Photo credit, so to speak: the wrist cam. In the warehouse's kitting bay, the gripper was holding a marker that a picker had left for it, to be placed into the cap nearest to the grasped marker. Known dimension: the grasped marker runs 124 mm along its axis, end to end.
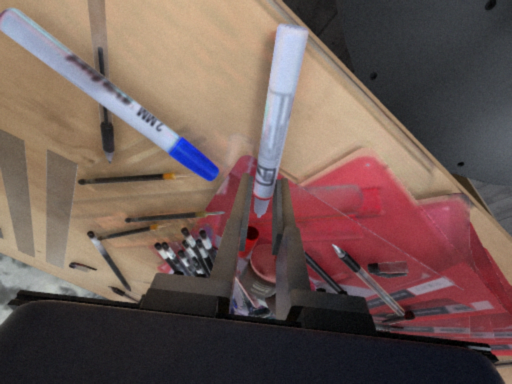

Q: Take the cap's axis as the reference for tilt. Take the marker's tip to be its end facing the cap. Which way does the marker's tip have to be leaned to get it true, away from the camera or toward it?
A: Away
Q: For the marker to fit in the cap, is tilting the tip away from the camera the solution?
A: Yes
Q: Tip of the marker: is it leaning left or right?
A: Right.
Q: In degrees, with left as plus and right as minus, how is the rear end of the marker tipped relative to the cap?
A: +9°
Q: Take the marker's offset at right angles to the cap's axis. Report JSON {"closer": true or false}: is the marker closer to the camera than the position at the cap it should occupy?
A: {"closer": true}
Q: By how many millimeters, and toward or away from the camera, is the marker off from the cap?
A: 5 mm toward the camera.
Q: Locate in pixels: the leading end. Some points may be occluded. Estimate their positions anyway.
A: [258, 217]
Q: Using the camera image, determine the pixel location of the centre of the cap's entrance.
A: [250, 232]
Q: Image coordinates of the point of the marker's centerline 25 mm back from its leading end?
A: [263, 193]
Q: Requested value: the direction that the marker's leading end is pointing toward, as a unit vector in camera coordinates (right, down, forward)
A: [-0.13, 0.75, 0.65]
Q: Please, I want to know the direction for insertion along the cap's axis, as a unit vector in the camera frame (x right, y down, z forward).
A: [-0.26, 0.68, 0.69]
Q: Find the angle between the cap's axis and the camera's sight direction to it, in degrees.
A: 37°
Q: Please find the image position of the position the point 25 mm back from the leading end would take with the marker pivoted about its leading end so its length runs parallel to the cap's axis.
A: [268, 195]
